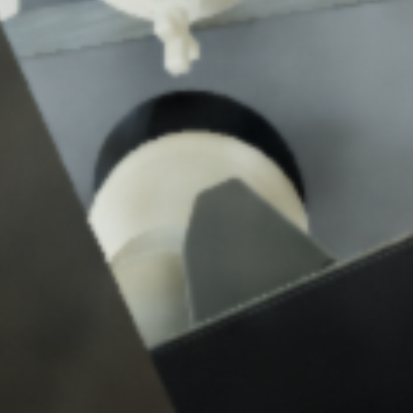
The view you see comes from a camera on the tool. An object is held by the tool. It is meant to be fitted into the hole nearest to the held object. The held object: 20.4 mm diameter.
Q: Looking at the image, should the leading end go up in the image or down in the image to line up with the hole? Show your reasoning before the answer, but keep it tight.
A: Leading end at (200, 237), hole at (197, 197)
Gap along the axis ≈ 7.6 mm
Pushed straight in, it lands at (219, 214)
Its miss has a component of 14.5 px down in the image
Scale that way ≈ 9.99 px/mm
Offset = 14.5 / 9.99 = 1.5 mm
So: up
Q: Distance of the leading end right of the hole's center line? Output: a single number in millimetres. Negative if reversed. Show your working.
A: Leading end at (200, 237), hole at (197, 197)
Gap along the axis ≈ 7.6 mm
Pushed straight in, it lands at (219, 214)
Its miss has a component of 22.3 px right
Scale that way ≈ 10.03 px/mm
Offset = 22.3 / 10.03 = 2.2 mm
So: 2.2
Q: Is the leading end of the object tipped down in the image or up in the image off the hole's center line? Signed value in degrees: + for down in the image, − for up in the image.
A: 3
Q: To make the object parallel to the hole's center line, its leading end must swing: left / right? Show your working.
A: Leading end at (200, 237)
30 mm back along its center line: (157, 338)
If it were straight, that would be at (103, 352)
The difference has a component of 52.6 px right
At about 12.35 px/mm, that's 52.6 / 12.35 = 4.3 mm
Its rear end leans asin(4.3 / 30) = 8° that way, so its leading end points left
So: right
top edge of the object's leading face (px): (200, 129)
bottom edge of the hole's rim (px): (197, 303)
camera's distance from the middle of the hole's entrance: 19.0 cm
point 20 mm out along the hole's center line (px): (139, 262)
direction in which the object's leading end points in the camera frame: [0.12, -0.09, 0.99]
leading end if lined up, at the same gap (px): (176, 220)
